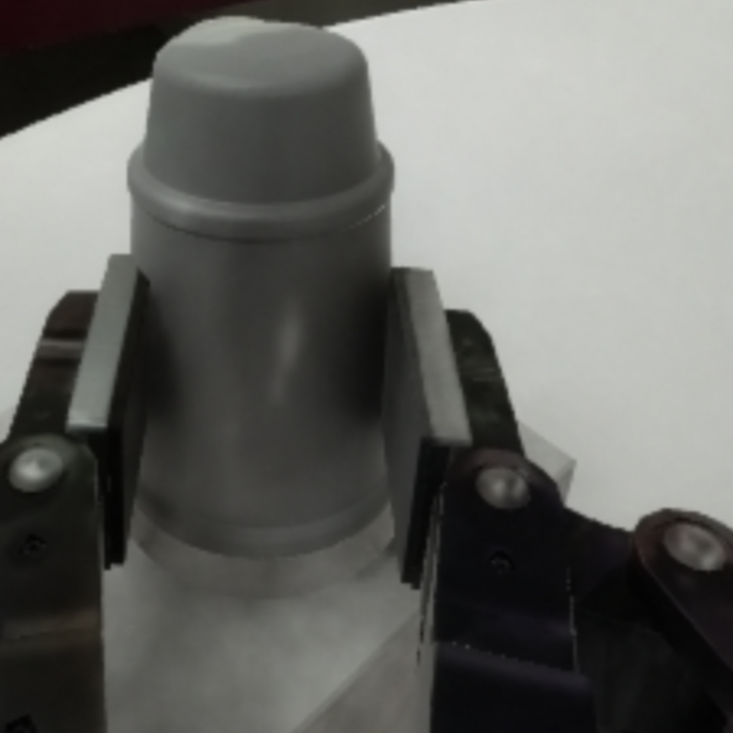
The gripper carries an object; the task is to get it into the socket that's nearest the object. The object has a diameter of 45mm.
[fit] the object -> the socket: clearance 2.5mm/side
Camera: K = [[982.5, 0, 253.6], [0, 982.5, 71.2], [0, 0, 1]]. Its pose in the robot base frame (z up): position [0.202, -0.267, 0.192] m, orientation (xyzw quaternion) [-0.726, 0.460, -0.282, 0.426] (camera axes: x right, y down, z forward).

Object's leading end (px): [260, 453]
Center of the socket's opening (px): [260, 456]
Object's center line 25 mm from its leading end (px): [262, 318]
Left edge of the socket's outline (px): [109, 450]
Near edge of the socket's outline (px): [256, 599]
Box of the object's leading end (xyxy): [119, 367, 402, 567]
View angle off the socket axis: 40.0°
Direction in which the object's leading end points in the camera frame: [-0.01, 0.94, 0.33]
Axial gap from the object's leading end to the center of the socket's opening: 6 mm
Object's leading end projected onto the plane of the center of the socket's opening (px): [259, 477]
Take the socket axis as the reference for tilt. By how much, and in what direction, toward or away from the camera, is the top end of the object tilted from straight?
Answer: 9.2° away from the camera
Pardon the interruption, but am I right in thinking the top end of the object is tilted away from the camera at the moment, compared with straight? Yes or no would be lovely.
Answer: Yes
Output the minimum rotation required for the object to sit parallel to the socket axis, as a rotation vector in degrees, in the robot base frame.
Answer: [4, -8, 0]
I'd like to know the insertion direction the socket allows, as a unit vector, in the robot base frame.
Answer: [0.00, 0.00, -1.00]
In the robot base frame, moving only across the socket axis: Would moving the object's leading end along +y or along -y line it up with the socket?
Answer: +y
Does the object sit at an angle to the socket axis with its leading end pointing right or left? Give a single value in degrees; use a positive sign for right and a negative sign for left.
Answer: 0.6
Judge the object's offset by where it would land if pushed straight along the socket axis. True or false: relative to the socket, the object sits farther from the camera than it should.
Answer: False
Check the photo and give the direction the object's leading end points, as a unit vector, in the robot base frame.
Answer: [-0.14, -0.07, -0.99]
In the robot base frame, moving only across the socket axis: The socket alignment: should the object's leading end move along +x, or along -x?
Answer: +x
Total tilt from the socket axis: 9.2°
